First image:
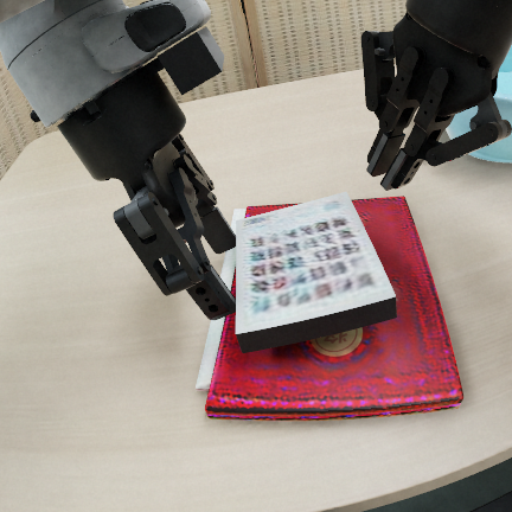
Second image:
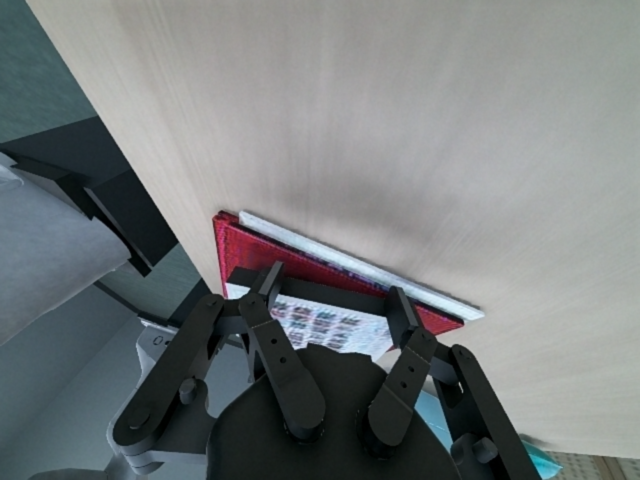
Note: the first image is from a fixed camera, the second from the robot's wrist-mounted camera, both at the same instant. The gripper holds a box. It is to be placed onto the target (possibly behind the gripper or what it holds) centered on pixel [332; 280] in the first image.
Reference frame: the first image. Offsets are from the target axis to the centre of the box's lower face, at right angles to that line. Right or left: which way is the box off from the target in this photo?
It's off to the left.

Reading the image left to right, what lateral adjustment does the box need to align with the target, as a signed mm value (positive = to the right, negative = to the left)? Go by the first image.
+18 mm

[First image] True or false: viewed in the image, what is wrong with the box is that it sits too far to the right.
False

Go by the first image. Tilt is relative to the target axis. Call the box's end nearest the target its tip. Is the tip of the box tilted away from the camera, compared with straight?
No

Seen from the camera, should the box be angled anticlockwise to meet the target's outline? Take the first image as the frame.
No

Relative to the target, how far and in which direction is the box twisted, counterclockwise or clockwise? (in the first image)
It's twisted 9° counterclockwise.

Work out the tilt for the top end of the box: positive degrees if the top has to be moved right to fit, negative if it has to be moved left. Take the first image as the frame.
+7°

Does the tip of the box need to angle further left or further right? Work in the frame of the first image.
Further left
